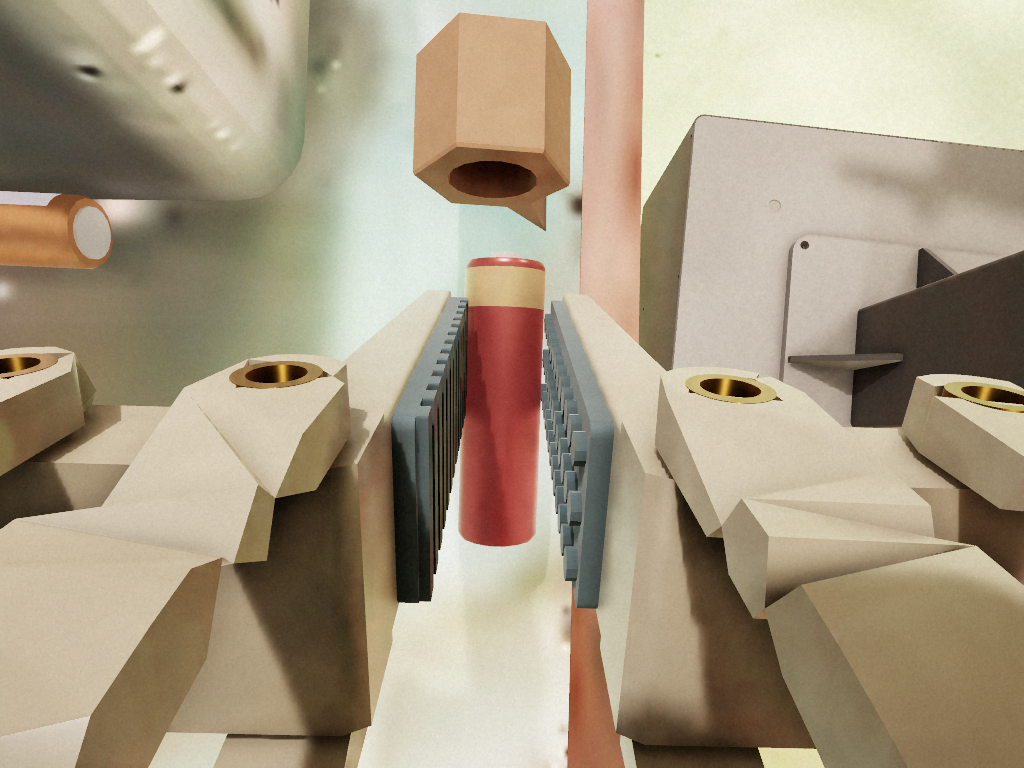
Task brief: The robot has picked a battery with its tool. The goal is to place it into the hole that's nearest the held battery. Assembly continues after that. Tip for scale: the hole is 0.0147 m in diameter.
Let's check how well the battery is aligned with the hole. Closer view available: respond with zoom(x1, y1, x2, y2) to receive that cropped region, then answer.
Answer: zoom(190, 130, 720, 660)
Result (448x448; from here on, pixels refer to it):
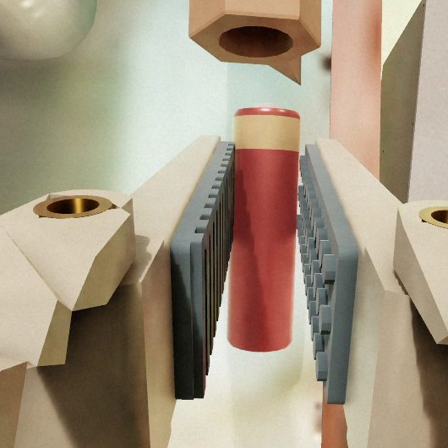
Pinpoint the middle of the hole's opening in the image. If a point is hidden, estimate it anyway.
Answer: (255, 42)
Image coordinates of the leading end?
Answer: (267, 104)
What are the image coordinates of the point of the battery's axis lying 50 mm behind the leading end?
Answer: (259, 344)
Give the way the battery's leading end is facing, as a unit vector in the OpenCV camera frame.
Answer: [0.03, -1.00, -0.05]
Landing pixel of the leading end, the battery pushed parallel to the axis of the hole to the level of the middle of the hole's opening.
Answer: (268, 53)
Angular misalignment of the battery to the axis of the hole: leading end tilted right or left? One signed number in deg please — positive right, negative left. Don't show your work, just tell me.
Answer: 1
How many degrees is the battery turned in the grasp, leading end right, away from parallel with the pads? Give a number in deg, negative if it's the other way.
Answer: 0
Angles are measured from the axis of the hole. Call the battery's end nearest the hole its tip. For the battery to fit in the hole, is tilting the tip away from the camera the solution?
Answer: Yes
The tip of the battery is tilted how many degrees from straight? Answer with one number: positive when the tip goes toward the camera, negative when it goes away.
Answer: +8°
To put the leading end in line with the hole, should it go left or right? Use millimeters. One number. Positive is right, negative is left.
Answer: -2
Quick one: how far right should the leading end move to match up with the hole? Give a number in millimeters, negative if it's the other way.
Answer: -2
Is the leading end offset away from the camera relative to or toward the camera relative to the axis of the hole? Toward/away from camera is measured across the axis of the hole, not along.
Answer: Away
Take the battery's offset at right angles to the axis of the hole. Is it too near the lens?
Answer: No
